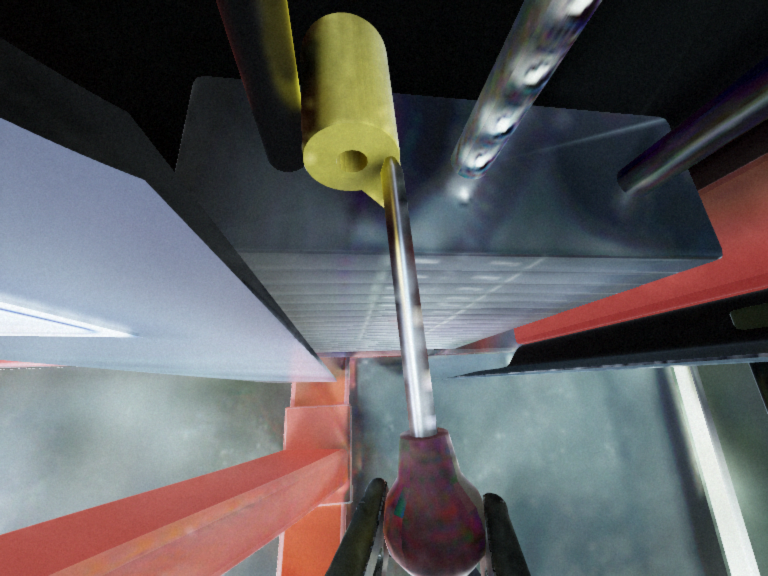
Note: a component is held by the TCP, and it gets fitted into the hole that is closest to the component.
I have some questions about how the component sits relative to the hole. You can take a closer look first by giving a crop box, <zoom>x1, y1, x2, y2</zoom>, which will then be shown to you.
<zoom>300, 110, 480, 290</zoom>
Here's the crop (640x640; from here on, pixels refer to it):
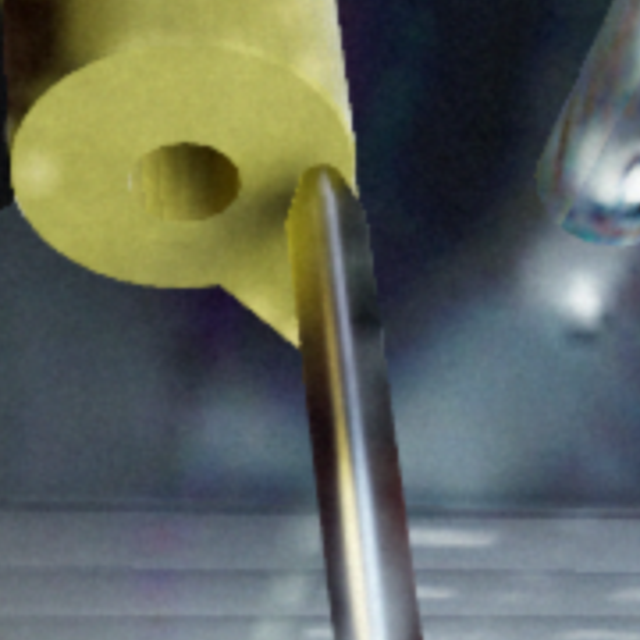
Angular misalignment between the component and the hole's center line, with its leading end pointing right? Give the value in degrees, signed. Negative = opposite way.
-0.5
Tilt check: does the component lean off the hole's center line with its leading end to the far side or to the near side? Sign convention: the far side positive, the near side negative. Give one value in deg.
-5.0
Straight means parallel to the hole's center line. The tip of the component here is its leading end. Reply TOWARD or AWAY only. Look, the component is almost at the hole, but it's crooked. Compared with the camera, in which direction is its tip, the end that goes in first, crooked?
TOWARD
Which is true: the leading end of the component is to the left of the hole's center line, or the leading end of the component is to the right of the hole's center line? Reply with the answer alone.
Right
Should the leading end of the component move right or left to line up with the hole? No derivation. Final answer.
Left
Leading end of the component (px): [320, 177]
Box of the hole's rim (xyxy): [127, 142, 241, 222]
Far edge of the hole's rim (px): [191, 221]
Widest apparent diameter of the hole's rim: 114 px
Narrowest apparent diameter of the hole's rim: 79 px
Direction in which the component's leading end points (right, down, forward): [-0.10, -0.97, 0.21]
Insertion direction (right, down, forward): [-0.09, -0.95, 0.30]
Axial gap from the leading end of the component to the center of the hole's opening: 1 mm
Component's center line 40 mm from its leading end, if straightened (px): [366, 554]
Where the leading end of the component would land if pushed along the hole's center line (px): [319, 167]
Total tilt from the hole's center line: 5.0 deg
